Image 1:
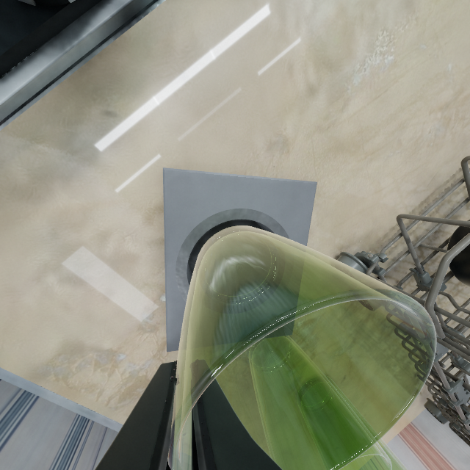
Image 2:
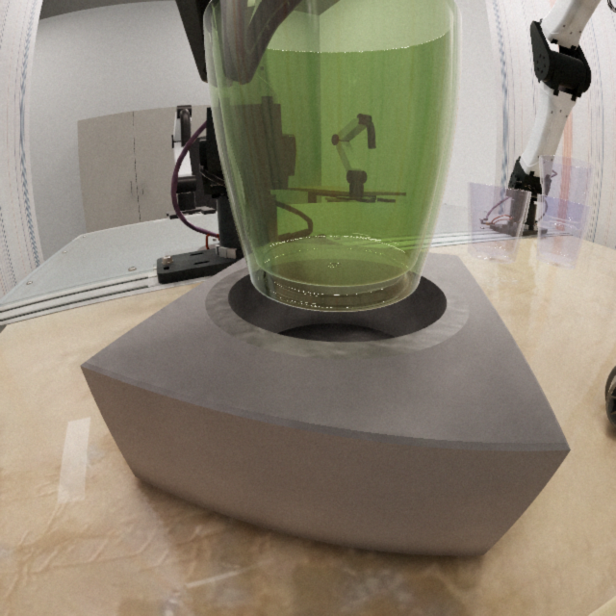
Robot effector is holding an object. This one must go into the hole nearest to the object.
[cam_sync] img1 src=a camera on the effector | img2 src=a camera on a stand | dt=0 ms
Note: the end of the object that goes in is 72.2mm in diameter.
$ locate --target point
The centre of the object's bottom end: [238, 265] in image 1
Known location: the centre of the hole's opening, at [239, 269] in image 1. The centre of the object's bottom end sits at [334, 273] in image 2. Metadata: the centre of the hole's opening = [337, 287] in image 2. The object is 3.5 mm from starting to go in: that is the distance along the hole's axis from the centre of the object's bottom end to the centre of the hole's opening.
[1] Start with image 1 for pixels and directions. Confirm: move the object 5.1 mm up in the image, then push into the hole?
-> Not yet. That move goes the wrong way. Swing the object's tail end 5° up in the image, pivoting on its leading end. Shift the object 5.1 mm down in the image. Then guide it straight in.
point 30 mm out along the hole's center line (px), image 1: [251, 289]
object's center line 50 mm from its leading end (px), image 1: [264, 312]
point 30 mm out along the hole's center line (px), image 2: [339, 202]
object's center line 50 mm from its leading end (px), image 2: [336, 133]
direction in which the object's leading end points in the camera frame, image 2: [0.01, 0.88, 0.48]
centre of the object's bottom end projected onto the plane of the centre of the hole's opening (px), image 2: [334, 282]
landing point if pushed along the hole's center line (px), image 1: [236, 263]
